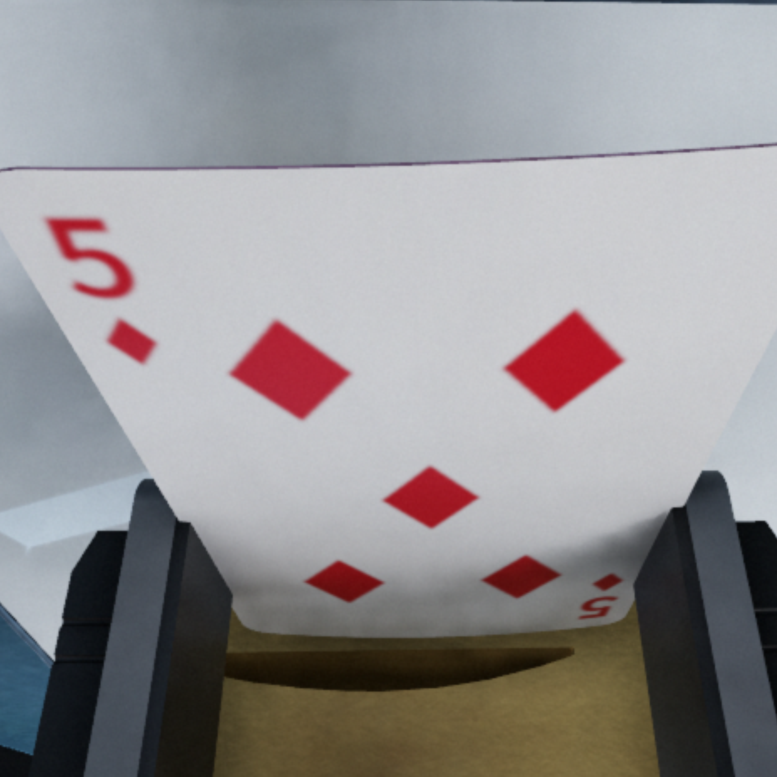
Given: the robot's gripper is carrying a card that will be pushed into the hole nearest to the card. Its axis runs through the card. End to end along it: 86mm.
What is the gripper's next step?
Tilt the card's tail end 3.5° farther from the camera, pivoting on its leading end. Shift the card 0.82 cm left and 0.29 cm closer to the camera. Then guide it straight in.

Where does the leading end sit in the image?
[434, 631]

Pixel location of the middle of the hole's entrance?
[379, 670]

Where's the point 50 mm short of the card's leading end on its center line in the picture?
[430, 457]

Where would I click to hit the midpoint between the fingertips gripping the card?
[432, 533]

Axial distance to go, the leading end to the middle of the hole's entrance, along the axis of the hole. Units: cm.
0.78 cm
